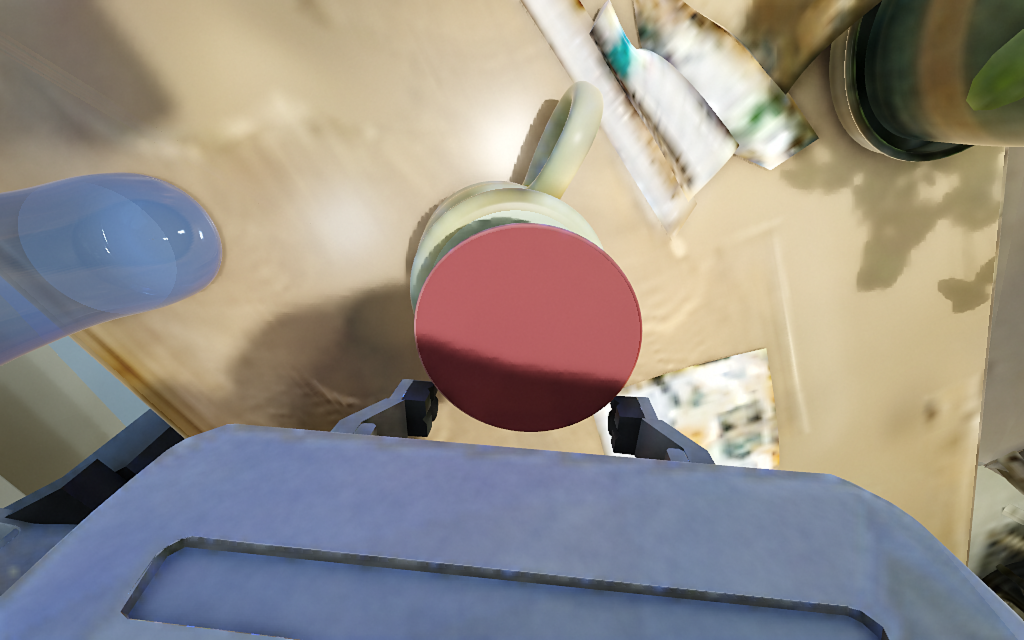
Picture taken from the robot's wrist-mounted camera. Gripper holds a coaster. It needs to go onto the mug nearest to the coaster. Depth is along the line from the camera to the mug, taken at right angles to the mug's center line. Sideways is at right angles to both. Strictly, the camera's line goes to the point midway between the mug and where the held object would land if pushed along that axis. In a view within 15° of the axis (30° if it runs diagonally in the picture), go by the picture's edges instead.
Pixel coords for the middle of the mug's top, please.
(514, 297)
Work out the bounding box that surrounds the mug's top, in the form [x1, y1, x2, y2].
[415, 195, 607, 380]
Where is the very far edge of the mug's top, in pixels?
(544, 374)
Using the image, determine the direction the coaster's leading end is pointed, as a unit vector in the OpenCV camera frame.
[0.08, -0.38, 0.92]
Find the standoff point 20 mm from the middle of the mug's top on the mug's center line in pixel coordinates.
(520, 312)
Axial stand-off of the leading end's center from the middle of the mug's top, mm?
35.6 mm
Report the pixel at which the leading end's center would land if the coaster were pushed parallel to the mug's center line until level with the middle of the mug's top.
(513, 306)
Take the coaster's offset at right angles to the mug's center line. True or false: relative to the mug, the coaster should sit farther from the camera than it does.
False
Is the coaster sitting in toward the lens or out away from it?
out
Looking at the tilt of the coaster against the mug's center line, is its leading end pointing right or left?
Right
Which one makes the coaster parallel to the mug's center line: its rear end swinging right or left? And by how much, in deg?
11 degrees right
